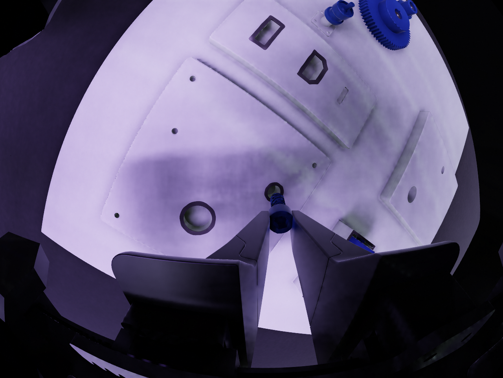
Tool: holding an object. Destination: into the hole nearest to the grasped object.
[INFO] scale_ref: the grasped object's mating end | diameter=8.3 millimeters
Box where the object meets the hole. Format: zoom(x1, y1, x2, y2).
zoom(230, 150, 330, 250)
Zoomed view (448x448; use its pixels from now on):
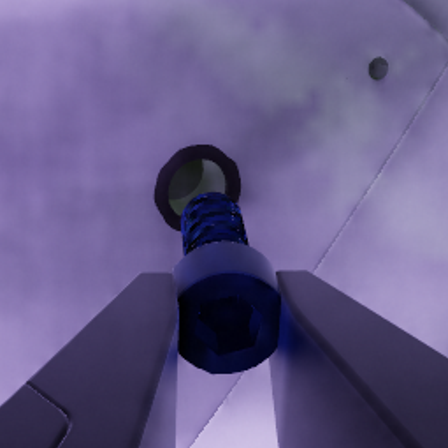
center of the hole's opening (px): (198, 190)
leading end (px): (211, 218)
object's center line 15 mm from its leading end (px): (219, 269)
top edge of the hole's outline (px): (199, 159)
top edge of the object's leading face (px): (212, 189)
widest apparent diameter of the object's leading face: 62 px
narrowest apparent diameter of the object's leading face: 56 px
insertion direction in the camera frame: [-0.25, -0.27, 0.93]
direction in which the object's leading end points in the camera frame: [0.04, -0.36, 0.93]
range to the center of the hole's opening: 13.0 cm
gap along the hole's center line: 4.3 mm
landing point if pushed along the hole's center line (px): (199, 208)
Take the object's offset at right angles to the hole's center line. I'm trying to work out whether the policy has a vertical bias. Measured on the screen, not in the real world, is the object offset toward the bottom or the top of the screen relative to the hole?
Bottom
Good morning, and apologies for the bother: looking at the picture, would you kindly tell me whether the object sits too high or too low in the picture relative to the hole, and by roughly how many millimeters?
Too low, by 2.7 mm
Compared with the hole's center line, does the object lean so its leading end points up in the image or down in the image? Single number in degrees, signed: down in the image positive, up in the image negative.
-5
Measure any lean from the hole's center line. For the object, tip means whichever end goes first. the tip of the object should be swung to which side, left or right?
left
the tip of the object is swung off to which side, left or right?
right
